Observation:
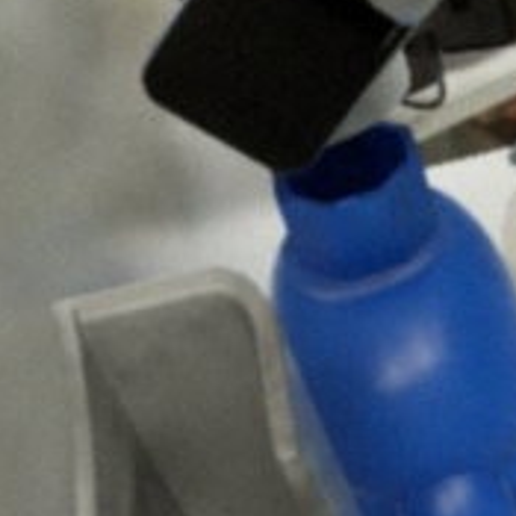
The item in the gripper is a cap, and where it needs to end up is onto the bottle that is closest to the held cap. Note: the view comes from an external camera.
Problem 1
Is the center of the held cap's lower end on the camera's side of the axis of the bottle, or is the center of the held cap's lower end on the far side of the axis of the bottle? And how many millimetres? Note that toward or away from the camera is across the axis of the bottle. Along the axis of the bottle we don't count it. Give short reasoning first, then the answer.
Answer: Bottom at (314, 105), bottle at (344, 161)
Gap along the axis ≈ 5.6 mm
Pushed straight on, it lands at (325, 141)
Its miss has a component of 25.0 px away from the camera
Scale that way ≈ 4.15 px/mm
Offset = 25.0 / 4.15 = 6.0 mm
Answer: far side, 6.0 mm
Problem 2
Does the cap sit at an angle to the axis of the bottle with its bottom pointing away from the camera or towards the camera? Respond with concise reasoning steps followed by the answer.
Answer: If it were straight, the cap would be seen about 61° from end-on
It's seen about 64° from end-on
Its back end leans 64 - 61 = 3° away from the camera, so its bottom points towards the camera
Answer: towards
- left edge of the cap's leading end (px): (219, 133)
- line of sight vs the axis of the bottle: 58°
